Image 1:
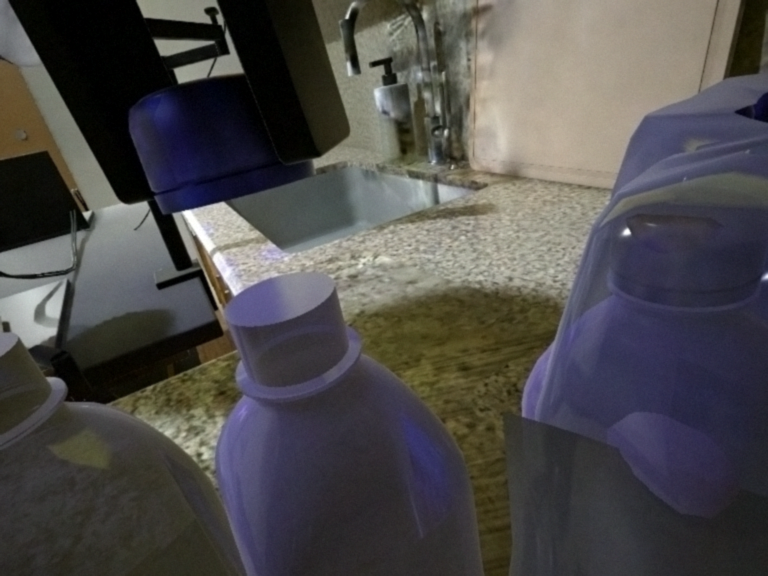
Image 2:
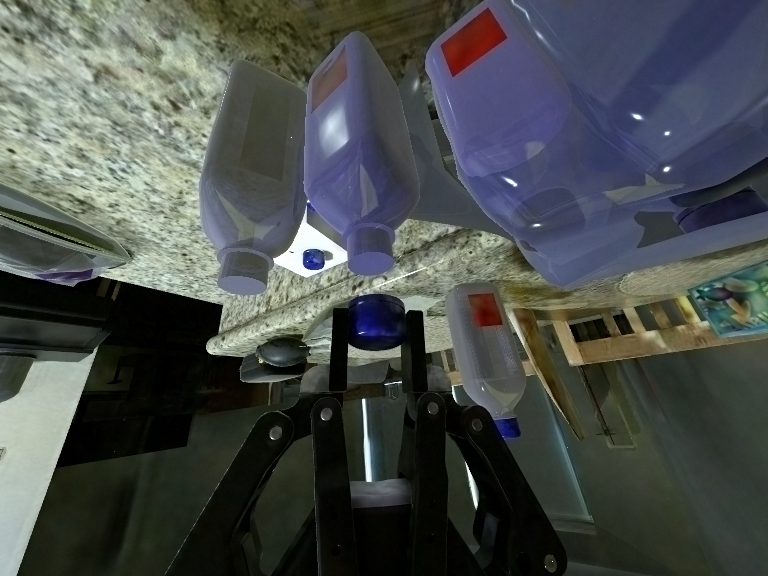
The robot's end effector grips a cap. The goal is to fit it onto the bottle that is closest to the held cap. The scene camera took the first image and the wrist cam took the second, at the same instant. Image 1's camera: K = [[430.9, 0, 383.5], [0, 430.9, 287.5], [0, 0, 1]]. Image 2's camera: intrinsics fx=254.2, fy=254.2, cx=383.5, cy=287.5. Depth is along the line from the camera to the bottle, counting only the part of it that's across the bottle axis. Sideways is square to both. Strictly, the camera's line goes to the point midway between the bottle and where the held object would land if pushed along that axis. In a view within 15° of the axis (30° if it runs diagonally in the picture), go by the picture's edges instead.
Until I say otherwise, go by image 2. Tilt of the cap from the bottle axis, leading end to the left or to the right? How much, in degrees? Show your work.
Leading end at (375, 308)
10 mm back along its center line: (376, 325)
If it were straight, that would be at (377, 326)
The difference has a component of 1.3 px to the left
At about 1.96 px/mm, that's 1.3 / 1.96 = 0.7 mm
Its rear end leans asin(0.7 / 10) = 4° that way, so its leading end points to the right
Answer: 4 degrees right
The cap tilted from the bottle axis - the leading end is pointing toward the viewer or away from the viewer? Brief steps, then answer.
If it were straight, the cap would be seen about 70° from end-on
It's seen about 63° from end-on
Its rear end leans 70 - 63 = 7° toward the viewer, so its leading end points away from the viewer
Answer: away
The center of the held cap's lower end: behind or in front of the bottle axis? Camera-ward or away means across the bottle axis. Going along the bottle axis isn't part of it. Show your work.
Image 2: leading end at (375, 308), bottle at (371, 264)
Image 1: leading end at (242, 192), bottle at (279, 295)
Let g be the gap along the axis, d the offset away from image 2's camera, and s the offset to the right in image 2
s ≈ 0.2 mm
In image 2 it looks 22.9 mm out along the axis: 0.87 g + 0.5 d = 22.9
In image 1 it looks 22.0 mm out along the axis: 0.92 g - 0.37 d - 0.16 s = 22.0
Solving: g = 24.9 mm, d = 2.4 mm
Answer: behind
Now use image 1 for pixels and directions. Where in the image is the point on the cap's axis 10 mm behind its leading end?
(224, 141)
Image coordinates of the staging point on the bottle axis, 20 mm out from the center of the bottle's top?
(253, 213)
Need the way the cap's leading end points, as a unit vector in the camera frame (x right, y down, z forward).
[0.23, 0.92, 0.32]
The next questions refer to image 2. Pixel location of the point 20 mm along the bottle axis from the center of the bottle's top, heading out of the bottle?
(374, 297)
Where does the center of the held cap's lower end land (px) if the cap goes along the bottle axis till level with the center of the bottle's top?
(371, 266)
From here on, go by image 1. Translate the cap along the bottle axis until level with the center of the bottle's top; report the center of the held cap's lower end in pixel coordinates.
(277, 300)
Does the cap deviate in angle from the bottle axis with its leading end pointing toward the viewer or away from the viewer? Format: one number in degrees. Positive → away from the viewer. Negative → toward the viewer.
-8
